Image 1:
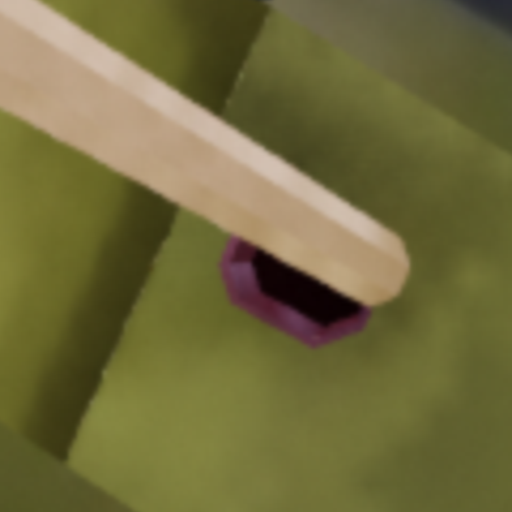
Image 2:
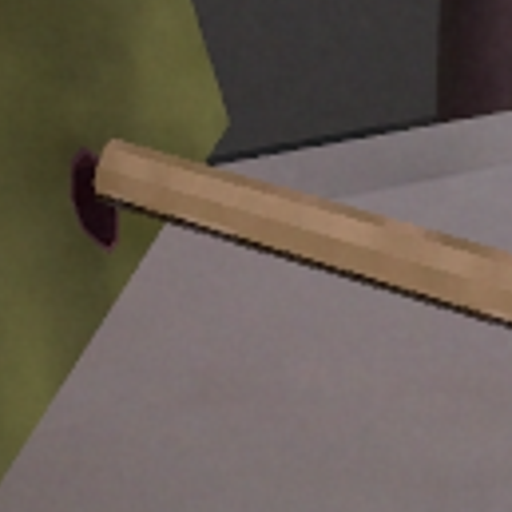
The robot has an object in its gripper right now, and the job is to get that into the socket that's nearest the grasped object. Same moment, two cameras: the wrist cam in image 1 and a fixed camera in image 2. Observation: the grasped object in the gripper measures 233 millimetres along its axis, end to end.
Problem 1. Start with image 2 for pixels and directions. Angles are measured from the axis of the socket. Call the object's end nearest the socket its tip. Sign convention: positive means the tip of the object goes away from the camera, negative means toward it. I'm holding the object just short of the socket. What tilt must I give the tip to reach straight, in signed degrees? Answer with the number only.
8
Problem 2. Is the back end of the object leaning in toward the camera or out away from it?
away
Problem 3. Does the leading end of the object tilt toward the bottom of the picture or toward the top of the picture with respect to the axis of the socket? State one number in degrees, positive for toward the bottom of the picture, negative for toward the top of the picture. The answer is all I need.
-28
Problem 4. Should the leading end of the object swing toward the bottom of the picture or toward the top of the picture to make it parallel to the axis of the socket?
Down
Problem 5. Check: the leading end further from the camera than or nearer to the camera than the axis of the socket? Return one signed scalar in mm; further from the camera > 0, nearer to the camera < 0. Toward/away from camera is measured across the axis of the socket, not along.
-2.9
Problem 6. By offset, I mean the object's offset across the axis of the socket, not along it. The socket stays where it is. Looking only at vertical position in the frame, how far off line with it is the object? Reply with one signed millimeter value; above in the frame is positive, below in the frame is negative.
+2.4 mm
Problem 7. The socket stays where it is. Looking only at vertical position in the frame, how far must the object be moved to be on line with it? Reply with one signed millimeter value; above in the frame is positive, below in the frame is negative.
-2.4 mm
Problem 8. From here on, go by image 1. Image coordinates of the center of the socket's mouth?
[303, 266]
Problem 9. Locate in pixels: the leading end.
[366, 263]
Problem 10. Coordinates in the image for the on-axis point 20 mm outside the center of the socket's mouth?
[283, 270]
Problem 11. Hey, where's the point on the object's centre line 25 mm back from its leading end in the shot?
[146, 132]
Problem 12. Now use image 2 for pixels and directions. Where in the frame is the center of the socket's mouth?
[94, 203]
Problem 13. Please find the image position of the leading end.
[101, 171]
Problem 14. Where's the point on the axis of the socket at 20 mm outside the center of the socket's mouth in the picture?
[324, 157]
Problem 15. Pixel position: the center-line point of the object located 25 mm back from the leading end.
[399, 260]
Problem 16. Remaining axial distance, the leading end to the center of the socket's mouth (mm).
2.4 mm
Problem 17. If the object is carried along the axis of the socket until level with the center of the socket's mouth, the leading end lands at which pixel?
[74, 176]
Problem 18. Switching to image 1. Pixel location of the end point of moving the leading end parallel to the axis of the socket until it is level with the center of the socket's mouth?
[367, 263]
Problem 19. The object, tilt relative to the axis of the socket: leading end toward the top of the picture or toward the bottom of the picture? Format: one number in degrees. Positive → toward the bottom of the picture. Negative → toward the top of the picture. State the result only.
+15
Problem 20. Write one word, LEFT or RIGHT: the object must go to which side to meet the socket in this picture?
LEFT
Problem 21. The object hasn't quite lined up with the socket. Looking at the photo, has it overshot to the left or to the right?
It has overshot to the right.
